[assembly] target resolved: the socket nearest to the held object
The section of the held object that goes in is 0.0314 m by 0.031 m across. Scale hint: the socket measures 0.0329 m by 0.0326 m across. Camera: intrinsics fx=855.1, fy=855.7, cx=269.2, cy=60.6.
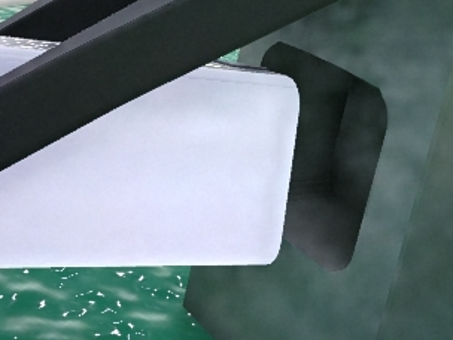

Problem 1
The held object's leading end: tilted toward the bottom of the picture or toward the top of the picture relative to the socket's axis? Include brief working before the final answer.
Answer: Leading end at [248, 155]
20 mm back along its center line: [137, 149]
If it were straight, that would be at [148, 160]
The difference has a component of 11.4 px toward the top of the picture
At about 6.32 px/mm, that's 11.4 / 6.32 = 1.8 mm
Its back end leans asin(1.8 / 20) = 5° that way, so its leading end points toward the bottom of the picture
Answer: down

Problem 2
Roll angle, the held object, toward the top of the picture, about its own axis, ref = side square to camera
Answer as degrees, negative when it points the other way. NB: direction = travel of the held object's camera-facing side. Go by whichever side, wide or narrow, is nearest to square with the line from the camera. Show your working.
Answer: Across its leading end, its midline runs from [236, 243] to [260, 66]
Square to the camera, that would run from [242, 246] to [252, 65]
So it's rolled about 10° toward the bottom of the picture
Answer: -10

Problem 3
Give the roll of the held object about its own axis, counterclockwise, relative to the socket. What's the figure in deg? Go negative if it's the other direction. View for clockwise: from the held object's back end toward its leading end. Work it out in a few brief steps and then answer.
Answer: Across its leading end, its midline runs from [236, 243] to [260, 66]
Matched to the socket, that would run from [229, 237] to [267, 69]
So it's rolled about 11° counterclockwise
Answer: 11

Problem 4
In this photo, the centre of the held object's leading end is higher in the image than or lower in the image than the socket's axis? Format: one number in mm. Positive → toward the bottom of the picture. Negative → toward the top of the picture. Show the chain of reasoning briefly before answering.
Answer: Leading end at [248, 155], socket at [303, 151]
Gap along the axis ≈ 6.9 mm
Pushed straight in, it lands at [278, 153]
Its miss has a component of 1.3 px toward the bottom of the picture
Scale that way ≈ 5.78 px/mm
Offset = 1.3 / 5.78 = 0.2 mm
Answer: 0.2

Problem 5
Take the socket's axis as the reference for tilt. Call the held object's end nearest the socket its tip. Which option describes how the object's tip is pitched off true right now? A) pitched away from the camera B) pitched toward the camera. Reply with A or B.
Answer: B

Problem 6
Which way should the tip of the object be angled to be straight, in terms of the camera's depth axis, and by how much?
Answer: Away from the camera, 12°

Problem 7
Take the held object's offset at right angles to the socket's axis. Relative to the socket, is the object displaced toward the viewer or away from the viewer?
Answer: Away from the viewer

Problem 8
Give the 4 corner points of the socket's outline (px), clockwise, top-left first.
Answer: [267, 32], [396, 93], [345, 284], [229, 197]

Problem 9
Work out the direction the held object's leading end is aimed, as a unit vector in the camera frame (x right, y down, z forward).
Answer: [0.88, 0.10, 0.46]

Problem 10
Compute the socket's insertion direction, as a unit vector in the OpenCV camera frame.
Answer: [0.77, 0.03, 0.64]
